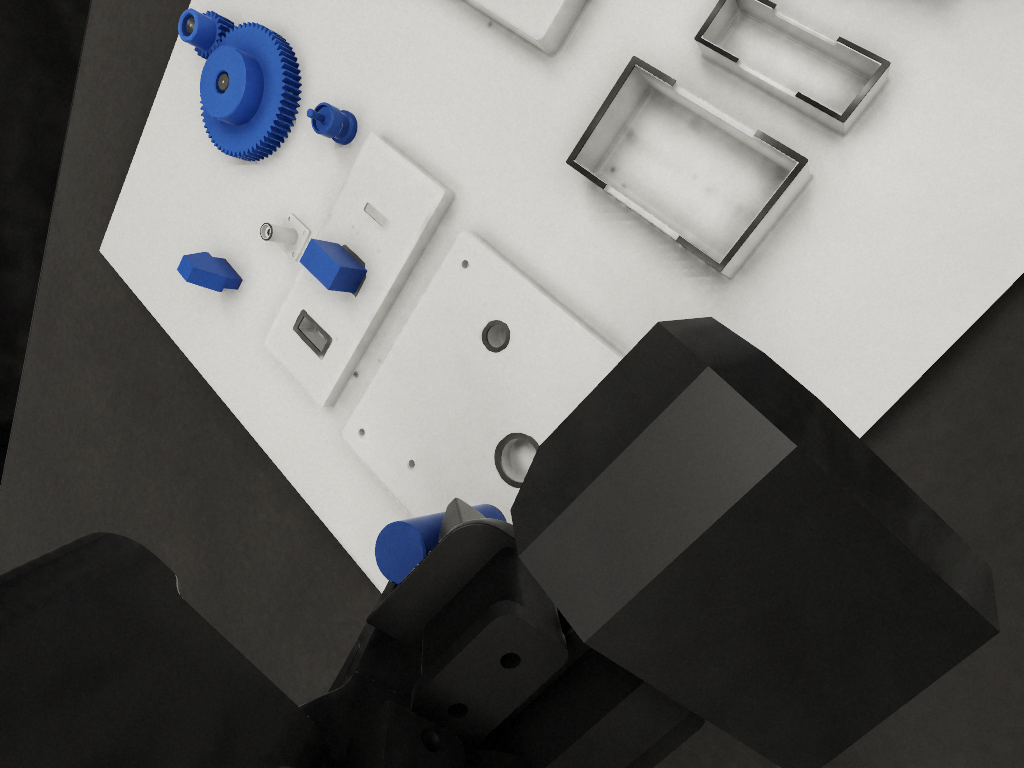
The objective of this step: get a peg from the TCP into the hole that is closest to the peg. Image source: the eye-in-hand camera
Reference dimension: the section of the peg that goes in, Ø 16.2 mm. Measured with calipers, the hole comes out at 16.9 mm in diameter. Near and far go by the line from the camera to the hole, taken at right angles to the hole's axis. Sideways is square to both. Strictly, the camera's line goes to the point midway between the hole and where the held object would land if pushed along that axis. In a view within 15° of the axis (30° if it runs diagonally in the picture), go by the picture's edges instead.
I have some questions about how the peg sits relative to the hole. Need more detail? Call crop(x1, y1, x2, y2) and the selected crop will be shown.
crop(340, 370, 640, 670)
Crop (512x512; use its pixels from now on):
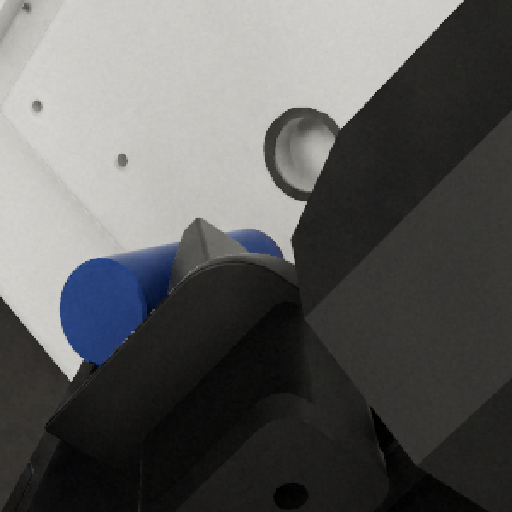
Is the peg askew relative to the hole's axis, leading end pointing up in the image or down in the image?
down
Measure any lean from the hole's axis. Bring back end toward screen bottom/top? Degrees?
Toward screen bottom, 5°
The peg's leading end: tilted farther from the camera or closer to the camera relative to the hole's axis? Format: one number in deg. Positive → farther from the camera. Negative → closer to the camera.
6
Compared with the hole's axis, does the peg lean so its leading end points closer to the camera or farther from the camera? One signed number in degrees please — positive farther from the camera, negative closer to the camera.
6
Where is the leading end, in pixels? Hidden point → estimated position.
x=250, y=270
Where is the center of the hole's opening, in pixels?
x=306, y=154
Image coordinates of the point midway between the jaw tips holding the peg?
x=177, y=282
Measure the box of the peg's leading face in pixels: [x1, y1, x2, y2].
[214, 228, 287, 312]
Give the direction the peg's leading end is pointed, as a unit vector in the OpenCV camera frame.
[0.43, 0.08, 0.90]
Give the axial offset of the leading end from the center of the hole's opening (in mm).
36.3 mm
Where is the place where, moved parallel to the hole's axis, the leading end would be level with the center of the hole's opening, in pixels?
x=333, y=228
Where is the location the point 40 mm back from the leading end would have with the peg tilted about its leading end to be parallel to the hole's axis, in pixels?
x=121, y=334
